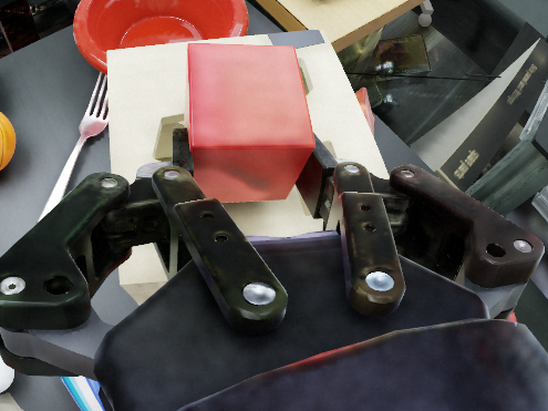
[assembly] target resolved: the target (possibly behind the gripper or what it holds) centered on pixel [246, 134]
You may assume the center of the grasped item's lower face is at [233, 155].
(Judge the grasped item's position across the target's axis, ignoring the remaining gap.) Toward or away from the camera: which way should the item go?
Away from the camera
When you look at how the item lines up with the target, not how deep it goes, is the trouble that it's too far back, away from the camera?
No
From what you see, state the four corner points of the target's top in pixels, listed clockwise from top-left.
[106, 49], [323, 27], [409, 229], [117, 287]
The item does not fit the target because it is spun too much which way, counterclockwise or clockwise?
clockwise
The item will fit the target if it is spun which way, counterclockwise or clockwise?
counterclockwise
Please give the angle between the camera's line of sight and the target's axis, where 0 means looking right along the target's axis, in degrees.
32°
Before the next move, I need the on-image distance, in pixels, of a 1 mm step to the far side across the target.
1.6
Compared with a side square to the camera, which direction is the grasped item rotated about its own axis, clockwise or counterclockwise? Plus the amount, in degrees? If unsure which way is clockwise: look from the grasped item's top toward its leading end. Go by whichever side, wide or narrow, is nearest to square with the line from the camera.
Counterclockwise, 16°
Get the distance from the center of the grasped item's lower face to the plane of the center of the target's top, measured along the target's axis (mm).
14 mm
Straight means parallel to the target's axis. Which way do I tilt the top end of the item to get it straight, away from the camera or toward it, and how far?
Away from the camera, 3 degrees
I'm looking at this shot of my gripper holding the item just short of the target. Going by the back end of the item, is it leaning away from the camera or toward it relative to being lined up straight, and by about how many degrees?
Toward the camera, 3°
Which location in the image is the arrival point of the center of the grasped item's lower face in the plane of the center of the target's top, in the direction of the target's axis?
[230, 168]
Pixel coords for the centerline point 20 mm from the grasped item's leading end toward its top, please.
[238, 135]
